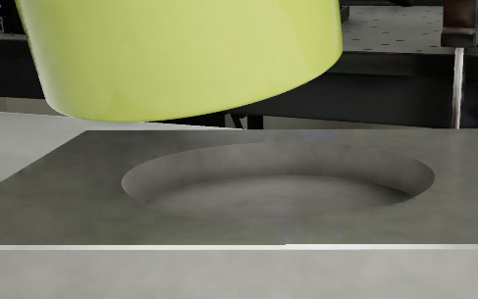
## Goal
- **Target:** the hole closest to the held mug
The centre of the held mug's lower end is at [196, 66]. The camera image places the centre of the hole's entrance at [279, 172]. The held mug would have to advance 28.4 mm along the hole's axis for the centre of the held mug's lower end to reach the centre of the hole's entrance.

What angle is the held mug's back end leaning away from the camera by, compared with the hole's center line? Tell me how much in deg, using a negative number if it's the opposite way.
-11

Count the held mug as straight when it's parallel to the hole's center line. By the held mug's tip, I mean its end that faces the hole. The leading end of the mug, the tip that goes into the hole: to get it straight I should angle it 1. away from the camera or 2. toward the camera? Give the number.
2

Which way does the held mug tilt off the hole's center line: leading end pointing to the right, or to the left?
right

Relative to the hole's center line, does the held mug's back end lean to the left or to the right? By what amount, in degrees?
left, 8°

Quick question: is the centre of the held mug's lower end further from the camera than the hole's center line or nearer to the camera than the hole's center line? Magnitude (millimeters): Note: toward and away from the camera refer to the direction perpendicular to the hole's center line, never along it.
further, 13.1 mm

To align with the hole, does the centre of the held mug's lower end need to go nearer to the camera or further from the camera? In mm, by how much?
nearer, 13.1 mm

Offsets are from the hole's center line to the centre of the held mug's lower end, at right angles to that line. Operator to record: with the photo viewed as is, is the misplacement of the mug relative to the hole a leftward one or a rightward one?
Leftward
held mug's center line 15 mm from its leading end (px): [186, 14]
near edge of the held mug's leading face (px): [194, 117]
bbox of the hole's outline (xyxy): [121, 141, 434, 218]
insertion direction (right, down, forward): [0.01, 0.96, 0.27]
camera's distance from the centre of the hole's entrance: 20.9 cm
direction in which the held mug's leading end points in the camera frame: [0.13, 0.88, 0.45]
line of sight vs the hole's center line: 76°
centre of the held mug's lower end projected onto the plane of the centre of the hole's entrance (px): [201, 164]
